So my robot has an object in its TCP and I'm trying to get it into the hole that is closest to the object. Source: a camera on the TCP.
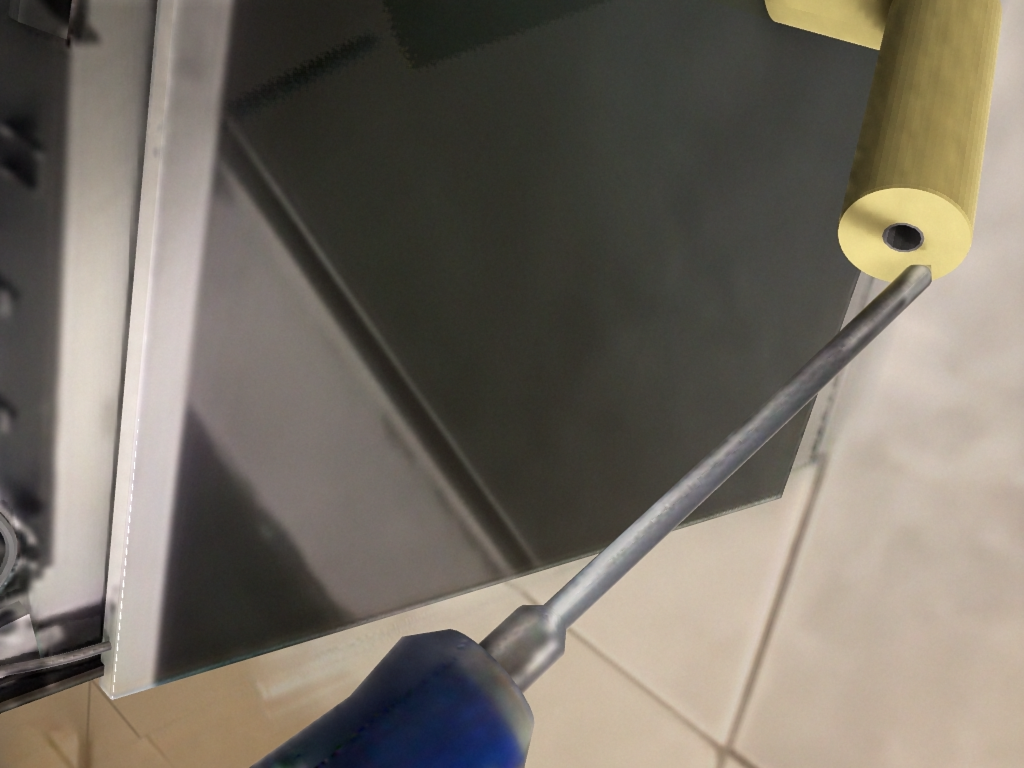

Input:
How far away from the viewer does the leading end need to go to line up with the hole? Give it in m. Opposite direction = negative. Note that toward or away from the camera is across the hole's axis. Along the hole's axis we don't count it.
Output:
-0.0022
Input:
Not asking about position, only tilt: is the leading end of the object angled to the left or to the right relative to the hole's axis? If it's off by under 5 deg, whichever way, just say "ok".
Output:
right
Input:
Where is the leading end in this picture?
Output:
[930, 264]
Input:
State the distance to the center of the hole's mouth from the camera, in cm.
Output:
17.5 cm
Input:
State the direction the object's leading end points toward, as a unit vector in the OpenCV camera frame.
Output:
[0.69, -0.57, 0.44]
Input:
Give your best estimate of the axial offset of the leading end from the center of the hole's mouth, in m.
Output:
0.0023
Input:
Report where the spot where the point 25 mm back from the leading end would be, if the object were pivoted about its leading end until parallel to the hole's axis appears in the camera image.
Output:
[908, 400]
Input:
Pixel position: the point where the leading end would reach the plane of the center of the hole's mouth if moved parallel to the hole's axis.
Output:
[932, 253]
